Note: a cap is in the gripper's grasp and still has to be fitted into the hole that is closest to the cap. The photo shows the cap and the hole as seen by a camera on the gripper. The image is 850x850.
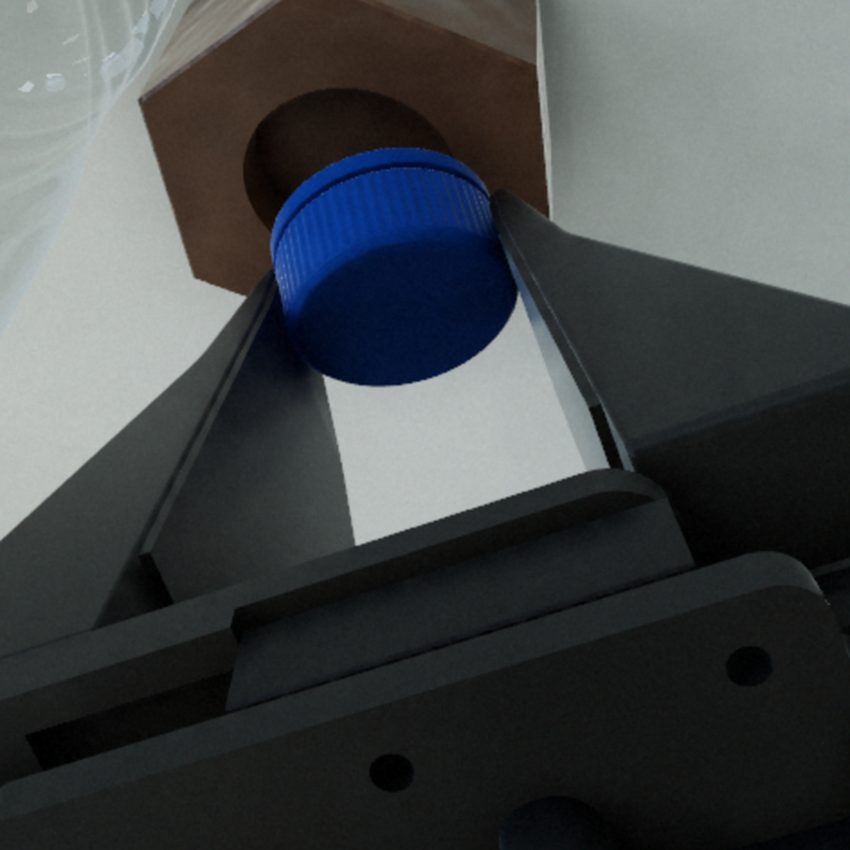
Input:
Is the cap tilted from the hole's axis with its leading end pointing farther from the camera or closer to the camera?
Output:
Closer
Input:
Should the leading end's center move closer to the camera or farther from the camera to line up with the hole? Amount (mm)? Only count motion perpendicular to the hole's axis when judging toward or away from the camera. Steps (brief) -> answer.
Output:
Leading end at (382,232), hole at (350,182)
Gap along the axis ≈ 12.7 mm
Pushed straight in, it lands at (391,179)
Its miss has a component of 11.7 px closer to the camera
Scale that way ≈ 5.72 px/mm
Offset = 11.7 / 5.72 = 2.0 mm
So: Farther, 2.0 mm
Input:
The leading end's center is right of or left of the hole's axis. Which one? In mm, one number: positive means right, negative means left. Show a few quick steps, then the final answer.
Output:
Leading end at (382,232), hole at (350,182)
Gap along the axis ≈ 12.7 mm
Pushed straight in, it lands at (391,179)
Its miss has a component of 40.2 px right
Scale that way ≈ 6.98 px/mm
Offset = 40.2 / 6.98 = 5.8 mm
So: +5.8
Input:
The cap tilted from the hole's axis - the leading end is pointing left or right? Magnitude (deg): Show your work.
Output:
Leading end at (382,232)
10 mm back along its center line: (397,287)
If it were straight, that would be at (374,279)
The difference has a component of 24.7 px right
At about 7.85 px/mm, that's 24.7 / 7.85 = 3.1 mm
Its rear end leans asin(3.1 / 10) = 18° that way, so its leading end points left
So: Left, 18 degrees
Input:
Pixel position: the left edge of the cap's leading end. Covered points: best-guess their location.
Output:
(270,235)
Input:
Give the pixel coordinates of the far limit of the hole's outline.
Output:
(334,265)
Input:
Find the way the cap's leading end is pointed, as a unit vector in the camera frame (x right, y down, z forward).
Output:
[-0.19, -0.69, 0.70]
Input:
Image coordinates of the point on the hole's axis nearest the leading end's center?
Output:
(338,235)
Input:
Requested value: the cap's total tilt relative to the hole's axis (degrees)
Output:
19 degrees
